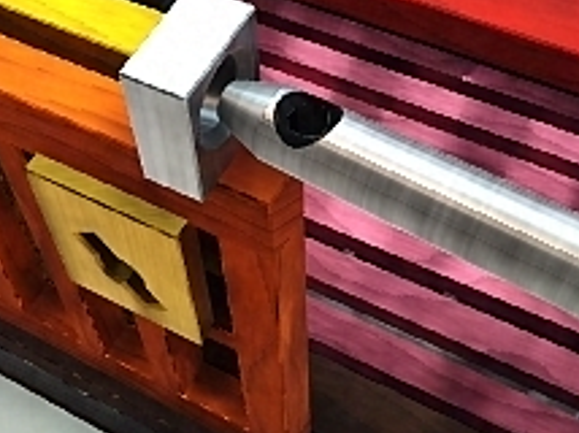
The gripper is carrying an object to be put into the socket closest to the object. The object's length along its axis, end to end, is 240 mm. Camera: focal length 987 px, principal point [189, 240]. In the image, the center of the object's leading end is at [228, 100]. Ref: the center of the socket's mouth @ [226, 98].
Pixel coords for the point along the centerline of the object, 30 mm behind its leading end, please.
[499, 227]
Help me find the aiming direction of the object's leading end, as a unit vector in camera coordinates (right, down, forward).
[-0.78, -0.44, 0.45]
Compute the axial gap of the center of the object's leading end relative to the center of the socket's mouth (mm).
1.3 mm
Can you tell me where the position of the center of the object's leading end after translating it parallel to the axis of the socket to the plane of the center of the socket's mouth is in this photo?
[217, 95]
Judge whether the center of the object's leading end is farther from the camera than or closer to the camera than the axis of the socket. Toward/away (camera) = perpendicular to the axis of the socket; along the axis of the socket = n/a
closer
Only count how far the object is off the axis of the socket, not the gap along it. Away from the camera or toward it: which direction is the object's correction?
Away from the camera.
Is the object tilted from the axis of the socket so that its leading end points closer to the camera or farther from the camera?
farther
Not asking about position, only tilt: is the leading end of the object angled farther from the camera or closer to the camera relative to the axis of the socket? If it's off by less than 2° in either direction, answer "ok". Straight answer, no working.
farther
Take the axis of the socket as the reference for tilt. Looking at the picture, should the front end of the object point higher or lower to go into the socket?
lower
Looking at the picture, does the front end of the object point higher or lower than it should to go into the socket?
higher
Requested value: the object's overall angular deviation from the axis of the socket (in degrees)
7°
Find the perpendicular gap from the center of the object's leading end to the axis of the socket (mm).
2.4 mm
